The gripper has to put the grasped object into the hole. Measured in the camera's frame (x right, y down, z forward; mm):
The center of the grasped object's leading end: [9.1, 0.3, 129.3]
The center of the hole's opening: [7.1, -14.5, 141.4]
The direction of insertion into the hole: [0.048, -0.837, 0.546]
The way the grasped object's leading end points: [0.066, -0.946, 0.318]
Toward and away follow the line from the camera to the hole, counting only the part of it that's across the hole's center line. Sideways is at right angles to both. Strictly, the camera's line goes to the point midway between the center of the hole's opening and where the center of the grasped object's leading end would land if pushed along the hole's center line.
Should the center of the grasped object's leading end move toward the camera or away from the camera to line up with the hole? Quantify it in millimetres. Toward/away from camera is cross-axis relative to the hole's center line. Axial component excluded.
Away, 2.0 mm

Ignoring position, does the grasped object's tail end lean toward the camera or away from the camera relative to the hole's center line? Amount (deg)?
Away, 14 degrees

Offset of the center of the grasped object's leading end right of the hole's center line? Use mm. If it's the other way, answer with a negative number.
2.9

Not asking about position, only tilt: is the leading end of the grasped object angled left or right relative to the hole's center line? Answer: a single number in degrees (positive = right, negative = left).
2
